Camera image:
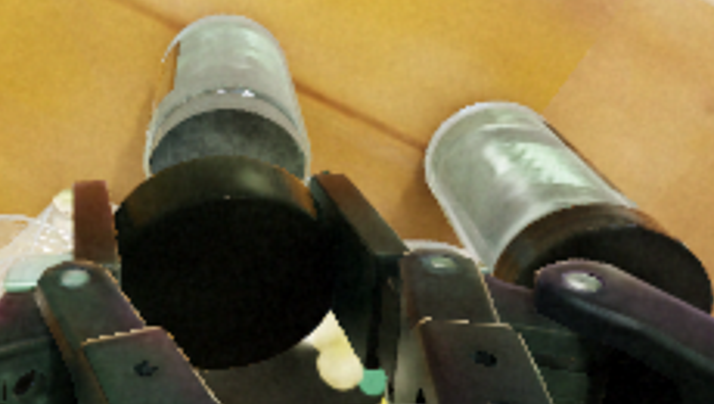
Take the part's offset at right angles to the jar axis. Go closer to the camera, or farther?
Farther.

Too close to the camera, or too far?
Too close.

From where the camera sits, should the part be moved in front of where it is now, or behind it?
behind

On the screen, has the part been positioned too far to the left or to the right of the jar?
It has been positioned too far to the left.

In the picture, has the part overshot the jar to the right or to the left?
It has overshot to the left.

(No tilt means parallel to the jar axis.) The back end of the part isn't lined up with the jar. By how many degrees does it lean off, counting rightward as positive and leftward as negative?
+9°

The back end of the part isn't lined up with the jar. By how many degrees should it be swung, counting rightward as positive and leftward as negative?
-9°

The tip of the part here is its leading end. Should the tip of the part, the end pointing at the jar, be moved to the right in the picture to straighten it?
Yes

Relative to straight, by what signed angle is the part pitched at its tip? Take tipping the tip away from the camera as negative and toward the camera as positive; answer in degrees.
+12°

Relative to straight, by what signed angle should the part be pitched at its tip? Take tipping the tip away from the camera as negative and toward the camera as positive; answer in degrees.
-12°
